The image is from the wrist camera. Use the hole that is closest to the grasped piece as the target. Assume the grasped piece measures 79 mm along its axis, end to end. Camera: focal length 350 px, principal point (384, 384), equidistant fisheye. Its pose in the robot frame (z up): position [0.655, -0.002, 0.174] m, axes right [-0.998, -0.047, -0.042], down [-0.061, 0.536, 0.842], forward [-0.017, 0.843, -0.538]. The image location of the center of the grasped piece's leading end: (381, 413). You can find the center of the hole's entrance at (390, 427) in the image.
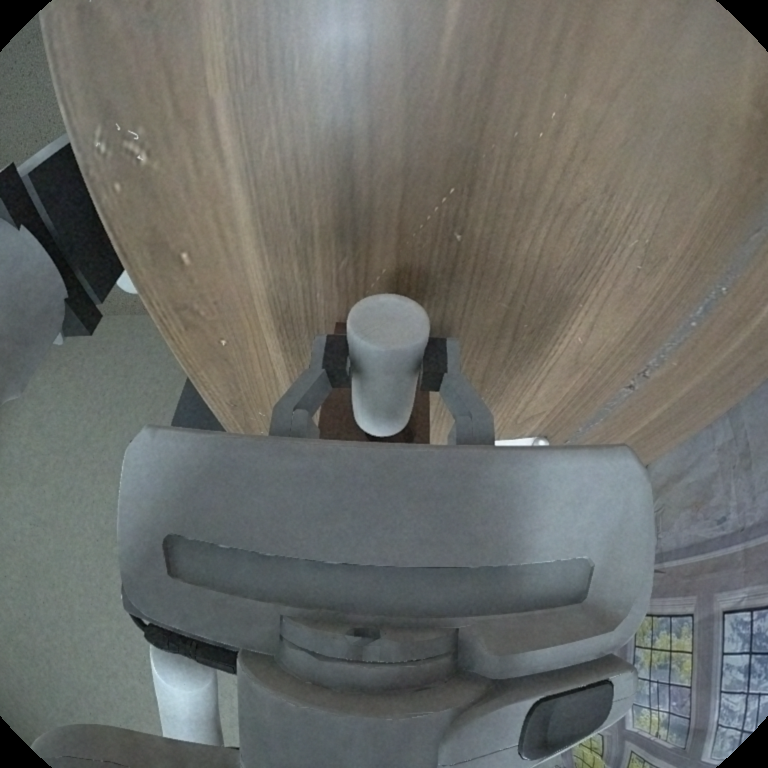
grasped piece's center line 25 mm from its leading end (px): (383, 391)
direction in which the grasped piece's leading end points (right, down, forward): [-0.04, 0.52, 0.86]
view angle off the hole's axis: 26°
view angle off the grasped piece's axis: 26°
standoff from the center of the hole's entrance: 16.6 mm
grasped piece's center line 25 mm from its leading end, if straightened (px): (383, 390)
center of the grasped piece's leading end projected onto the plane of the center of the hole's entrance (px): (380, 426)
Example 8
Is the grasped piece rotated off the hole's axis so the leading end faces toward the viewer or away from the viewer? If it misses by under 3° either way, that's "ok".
ok
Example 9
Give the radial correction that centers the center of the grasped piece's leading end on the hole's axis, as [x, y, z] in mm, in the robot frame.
[-6.0, 0.0, 0.2]
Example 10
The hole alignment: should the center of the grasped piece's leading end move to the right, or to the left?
right
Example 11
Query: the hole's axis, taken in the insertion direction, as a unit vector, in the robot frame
[0.00, 1.00, 0.00]
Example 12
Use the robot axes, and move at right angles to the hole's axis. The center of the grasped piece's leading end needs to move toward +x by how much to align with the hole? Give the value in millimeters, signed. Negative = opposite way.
-6.0
